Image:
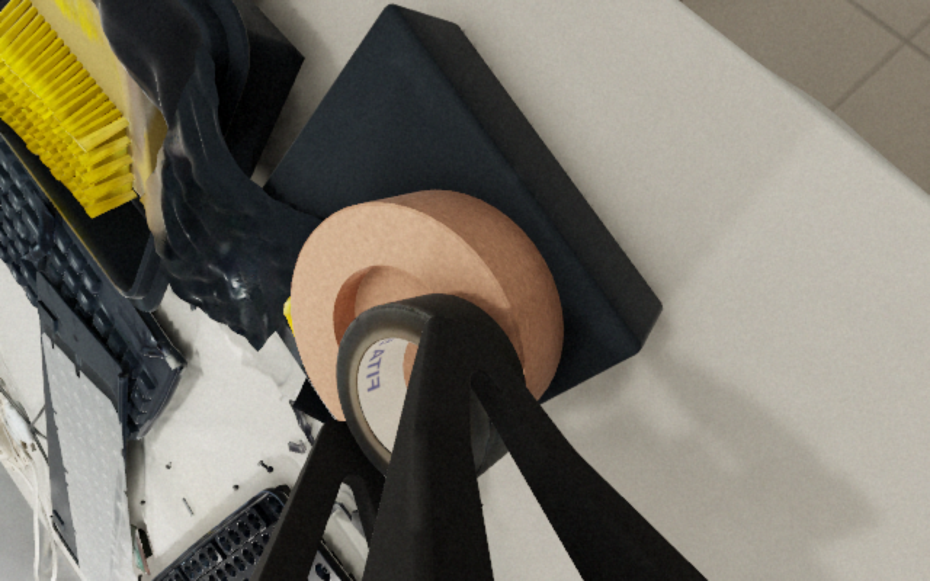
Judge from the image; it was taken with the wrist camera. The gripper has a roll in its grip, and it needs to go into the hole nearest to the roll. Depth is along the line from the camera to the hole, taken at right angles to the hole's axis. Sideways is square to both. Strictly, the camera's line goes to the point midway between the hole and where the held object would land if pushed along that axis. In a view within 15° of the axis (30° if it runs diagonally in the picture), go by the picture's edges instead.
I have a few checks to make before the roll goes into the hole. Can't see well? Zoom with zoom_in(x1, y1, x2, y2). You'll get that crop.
zoom_in(200, 51, 730, 581)
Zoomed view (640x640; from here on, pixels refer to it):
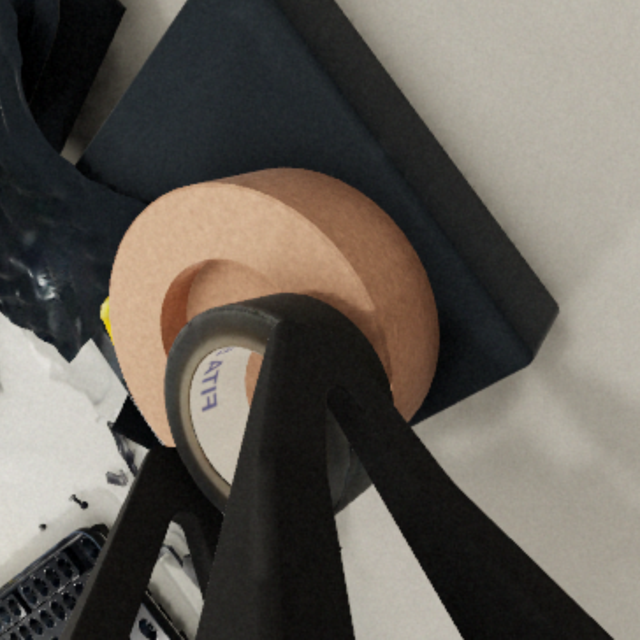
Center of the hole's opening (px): (231, 356)
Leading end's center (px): (296, 404)
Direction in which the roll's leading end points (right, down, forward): [0.57, -0.17, 0.81]
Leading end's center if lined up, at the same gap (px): (205, 372)
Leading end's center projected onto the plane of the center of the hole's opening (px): (319, 385)
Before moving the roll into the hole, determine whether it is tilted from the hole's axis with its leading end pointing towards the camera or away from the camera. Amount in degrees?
0°
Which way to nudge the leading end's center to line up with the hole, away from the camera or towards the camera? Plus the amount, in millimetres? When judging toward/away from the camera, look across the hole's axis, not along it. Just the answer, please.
Away, 19 mm
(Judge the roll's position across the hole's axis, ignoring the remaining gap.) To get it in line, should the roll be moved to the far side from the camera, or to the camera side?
To the far side from the camera, 19 mm.
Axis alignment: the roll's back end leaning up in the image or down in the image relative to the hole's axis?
Up
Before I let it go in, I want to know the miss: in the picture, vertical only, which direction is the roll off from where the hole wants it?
Down
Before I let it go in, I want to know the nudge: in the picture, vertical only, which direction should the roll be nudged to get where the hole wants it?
Up
